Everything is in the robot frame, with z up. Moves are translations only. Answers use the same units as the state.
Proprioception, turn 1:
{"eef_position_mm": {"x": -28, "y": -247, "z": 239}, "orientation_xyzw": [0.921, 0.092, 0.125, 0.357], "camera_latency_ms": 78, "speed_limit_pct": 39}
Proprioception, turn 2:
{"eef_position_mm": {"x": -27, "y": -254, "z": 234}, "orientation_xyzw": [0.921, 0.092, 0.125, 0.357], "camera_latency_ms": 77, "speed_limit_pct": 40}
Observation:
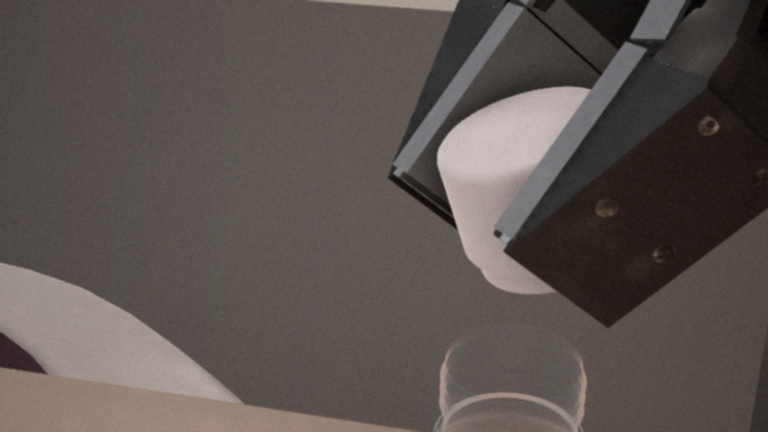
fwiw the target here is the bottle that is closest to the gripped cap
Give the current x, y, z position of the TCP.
{"x": -27, "y": -254, "z": 234}
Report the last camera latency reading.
77 ms
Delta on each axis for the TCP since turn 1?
{"x": 1, "y": -7, "z": -5}
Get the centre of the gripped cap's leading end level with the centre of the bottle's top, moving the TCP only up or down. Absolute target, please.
{"x": -27, "y": -254, "z": 209}
